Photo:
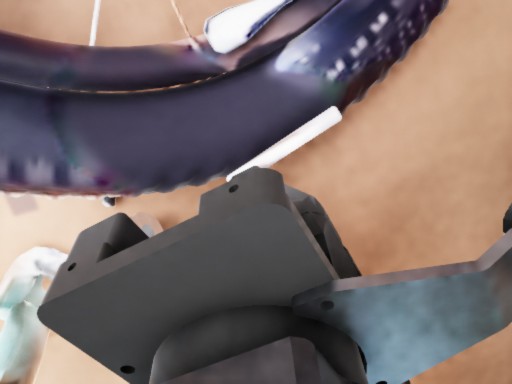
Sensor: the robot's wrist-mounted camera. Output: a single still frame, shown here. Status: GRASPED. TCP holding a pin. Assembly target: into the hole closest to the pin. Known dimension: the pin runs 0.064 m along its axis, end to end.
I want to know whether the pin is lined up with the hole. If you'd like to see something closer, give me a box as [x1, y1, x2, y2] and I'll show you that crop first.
[100, 100, 310, 310]
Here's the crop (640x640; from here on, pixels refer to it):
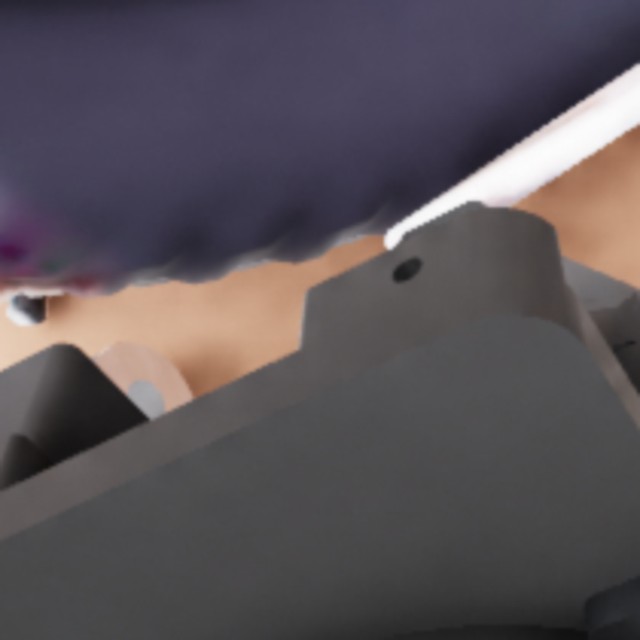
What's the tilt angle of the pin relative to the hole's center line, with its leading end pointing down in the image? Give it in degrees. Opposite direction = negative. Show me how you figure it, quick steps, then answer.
Leading end at [396, 252]
30 mm back along its center line: [541, 157]
If it were straight, that would be at [541, 165]
The difference has a component of 6.6 px up in the image
At about 6.39 px/mm, that's 6.6 / 6.39 = 1.0 mm
Its tail end leans asin(1.0 / 30) = 2° that way, so its leading end points down in the image
Answer: 2
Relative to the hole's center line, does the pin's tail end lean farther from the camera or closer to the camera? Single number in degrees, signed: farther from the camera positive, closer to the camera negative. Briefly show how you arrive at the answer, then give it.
If it were straight, the pin would be seen about 62° from end-on
It's seen about 65° from end-on
Its tail end leans 65 - 62 = 3° farther from the camera, so its leading end points closer to the camera
Answer: 3
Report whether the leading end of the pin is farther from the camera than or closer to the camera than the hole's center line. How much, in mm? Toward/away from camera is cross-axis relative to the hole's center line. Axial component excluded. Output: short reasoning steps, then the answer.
Leading end at [396, 252], hole at [146, 402]
Gap along the axis ≈ 65.7 mm
Pushed straight in, it lands at [137, 407]
Its miss has a component of 11.1 px closer to the camera
Scale that way ≈ 3.65 px/mm
Offset = 11.1 / 3.65 = 3.0 mm
Answer: 3.0 mm closer
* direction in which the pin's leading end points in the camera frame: [-0.79, 0.49, 0.38]
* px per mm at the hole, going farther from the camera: 3.6
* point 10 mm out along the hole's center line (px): [181, 381]
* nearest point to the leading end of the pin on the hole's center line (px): [403, 248]
